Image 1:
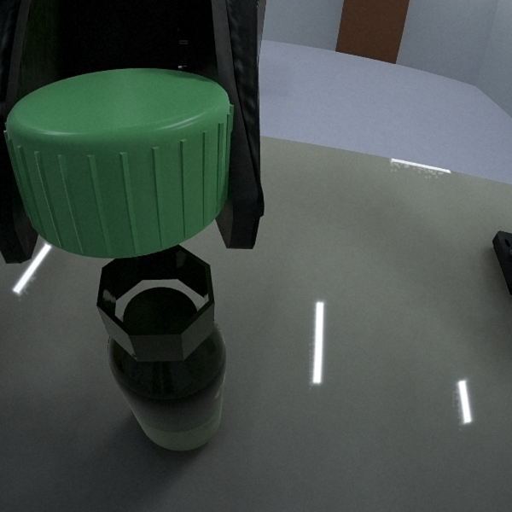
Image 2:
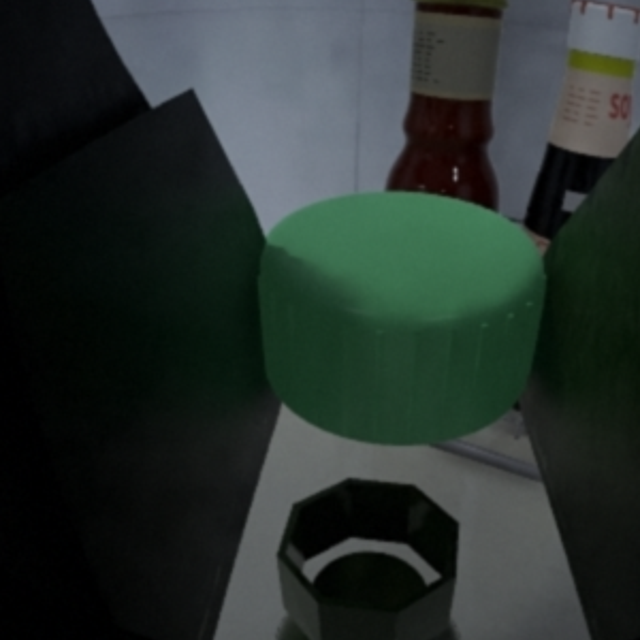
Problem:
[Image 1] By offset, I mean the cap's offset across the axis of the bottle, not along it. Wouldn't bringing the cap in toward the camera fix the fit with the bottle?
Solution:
No
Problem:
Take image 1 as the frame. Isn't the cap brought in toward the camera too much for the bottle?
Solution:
Yes
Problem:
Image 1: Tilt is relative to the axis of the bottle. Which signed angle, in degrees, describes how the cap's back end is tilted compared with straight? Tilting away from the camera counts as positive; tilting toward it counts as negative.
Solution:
+4°
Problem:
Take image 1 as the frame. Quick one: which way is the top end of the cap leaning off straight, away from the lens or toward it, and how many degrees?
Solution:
Away from the lens, 4°
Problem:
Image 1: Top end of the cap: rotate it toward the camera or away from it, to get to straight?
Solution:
Toward
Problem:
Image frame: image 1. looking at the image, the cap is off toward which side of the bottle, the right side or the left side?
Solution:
the left side
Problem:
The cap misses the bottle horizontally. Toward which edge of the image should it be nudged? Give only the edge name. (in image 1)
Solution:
right
